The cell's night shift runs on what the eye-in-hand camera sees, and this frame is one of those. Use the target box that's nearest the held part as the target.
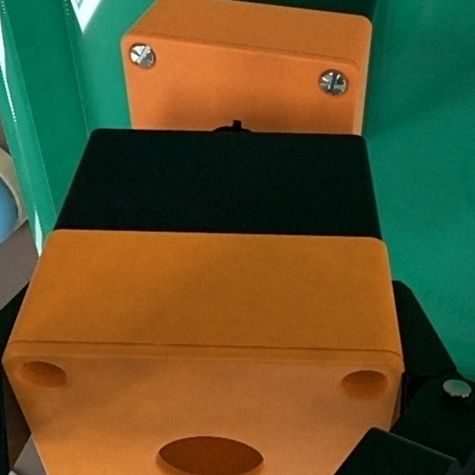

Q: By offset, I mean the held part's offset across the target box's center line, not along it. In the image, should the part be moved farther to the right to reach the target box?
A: No

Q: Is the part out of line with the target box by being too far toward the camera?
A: No

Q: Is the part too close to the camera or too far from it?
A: Too far

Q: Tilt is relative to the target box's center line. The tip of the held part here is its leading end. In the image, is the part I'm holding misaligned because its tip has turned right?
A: No
